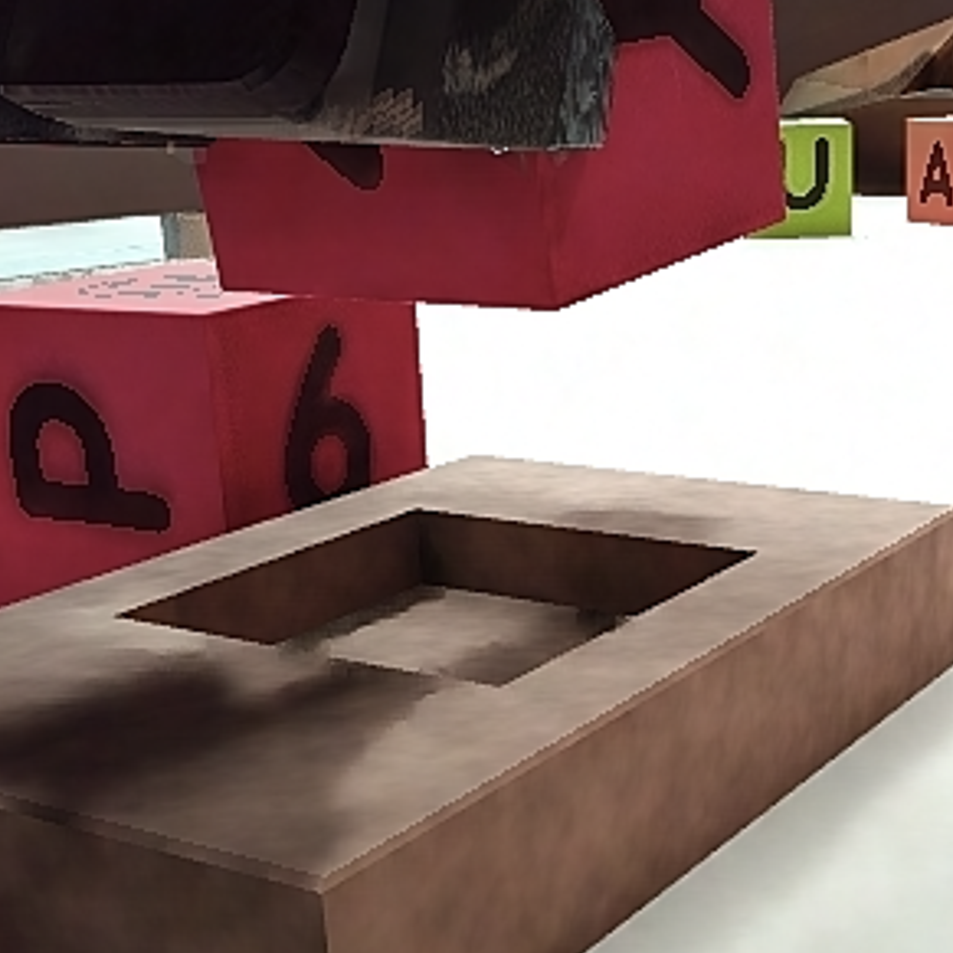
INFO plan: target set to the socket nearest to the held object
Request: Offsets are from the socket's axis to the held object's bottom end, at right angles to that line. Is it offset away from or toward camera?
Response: Away
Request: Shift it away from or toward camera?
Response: Toward
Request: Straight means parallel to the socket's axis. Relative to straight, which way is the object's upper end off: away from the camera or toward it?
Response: Its upper end is off toward the camera.
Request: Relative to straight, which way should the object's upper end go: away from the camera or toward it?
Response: Its upper end should go away from the camera.
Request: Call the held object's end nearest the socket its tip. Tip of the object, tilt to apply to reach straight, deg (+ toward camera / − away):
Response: 4°
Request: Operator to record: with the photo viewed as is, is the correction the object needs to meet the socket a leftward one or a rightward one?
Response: Leftward
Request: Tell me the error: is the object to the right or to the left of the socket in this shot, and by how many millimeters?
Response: To the right, 10 millimeters
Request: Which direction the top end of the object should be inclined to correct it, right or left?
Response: It should be inclined to the right.
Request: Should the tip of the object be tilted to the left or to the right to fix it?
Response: The tip should be tilted to the left.
